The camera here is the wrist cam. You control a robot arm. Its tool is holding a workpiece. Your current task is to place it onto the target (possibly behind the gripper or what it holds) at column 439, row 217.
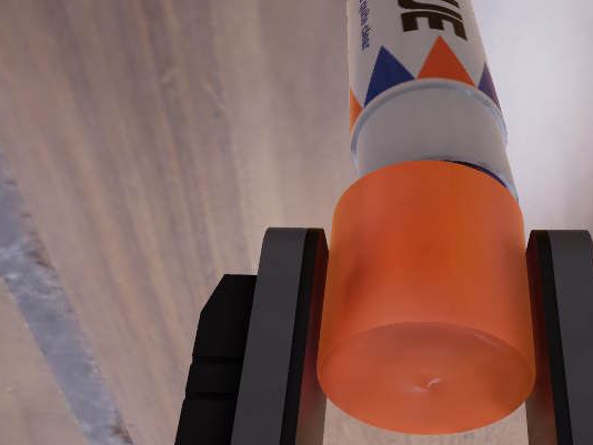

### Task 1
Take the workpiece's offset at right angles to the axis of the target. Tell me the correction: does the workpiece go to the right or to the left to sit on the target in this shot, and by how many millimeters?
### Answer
To the right, 2.0 millimeters

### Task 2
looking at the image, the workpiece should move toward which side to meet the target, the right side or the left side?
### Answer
the right side

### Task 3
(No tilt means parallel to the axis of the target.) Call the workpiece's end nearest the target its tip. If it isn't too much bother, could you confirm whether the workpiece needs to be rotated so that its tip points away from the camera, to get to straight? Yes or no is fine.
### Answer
Yes

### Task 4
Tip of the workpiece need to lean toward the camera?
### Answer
No

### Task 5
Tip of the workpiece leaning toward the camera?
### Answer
Yes

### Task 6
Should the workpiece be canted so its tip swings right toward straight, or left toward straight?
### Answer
Left

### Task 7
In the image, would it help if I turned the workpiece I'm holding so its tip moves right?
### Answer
No

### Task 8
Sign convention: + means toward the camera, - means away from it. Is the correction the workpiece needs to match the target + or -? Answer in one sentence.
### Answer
The correction is -.
